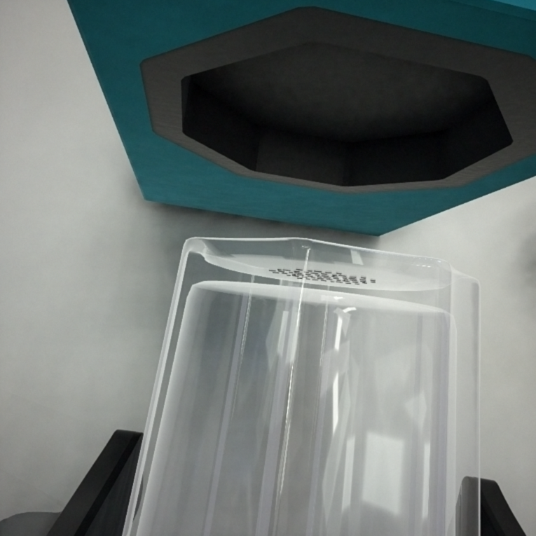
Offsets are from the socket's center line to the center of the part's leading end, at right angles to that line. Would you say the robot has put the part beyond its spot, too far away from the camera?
Yes
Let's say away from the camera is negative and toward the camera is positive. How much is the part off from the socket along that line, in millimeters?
-7.2 mm
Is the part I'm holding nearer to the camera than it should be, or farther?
It's farther than it should be.
